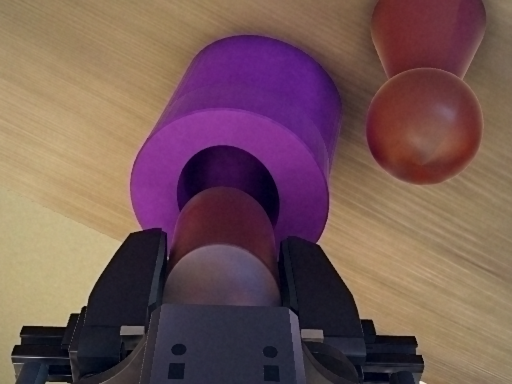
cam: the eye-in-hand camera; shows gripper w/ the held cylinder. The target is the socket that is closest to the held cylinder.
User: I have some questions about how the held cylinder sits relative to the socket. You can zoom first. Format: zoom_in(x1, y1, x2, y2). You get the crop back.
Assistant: zoom_in(50, 20, 360, 330)
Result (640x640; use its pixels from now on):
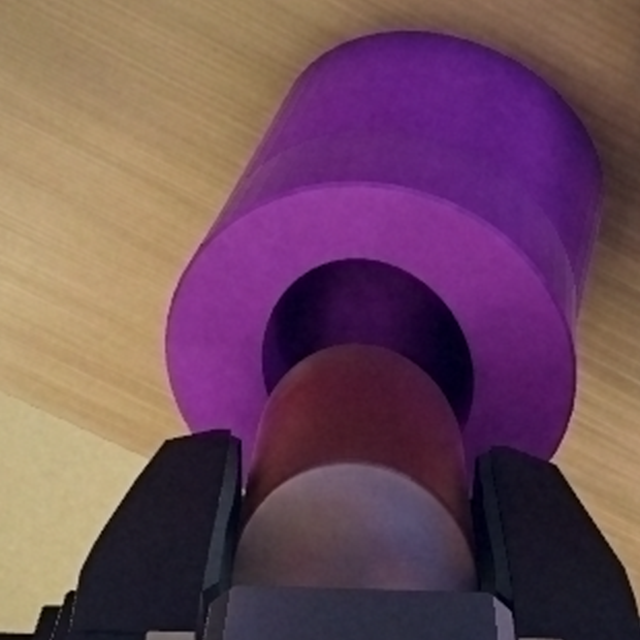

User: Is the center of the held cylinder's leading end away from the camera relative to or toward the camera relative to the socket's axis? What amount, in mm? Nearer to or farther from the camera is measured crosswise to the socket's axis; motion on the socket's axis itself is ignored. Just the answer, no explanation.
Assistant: Away, 13.0 mm

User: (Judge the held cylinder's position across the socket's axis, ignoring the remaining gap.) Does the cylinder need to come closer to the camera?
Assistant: Yes.

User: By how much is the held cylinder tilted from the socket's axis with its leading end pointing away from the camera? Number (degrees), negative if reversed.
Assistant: +9

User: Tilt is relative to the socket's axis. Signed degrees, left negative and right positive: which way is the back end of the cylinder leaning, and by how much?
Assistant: +6°

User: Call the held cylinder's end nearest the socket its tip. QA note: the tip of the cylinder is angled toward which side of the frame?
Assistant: Left
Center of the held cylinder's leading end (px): (360, 459)
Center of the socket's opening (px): (367, 376)
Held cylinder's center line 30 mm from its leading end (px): (357, 558)
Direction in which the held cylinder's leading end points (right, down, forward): [-0.03, -0.40, 0.92]
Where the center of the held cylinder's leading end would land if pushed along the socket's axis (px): (365, 443)
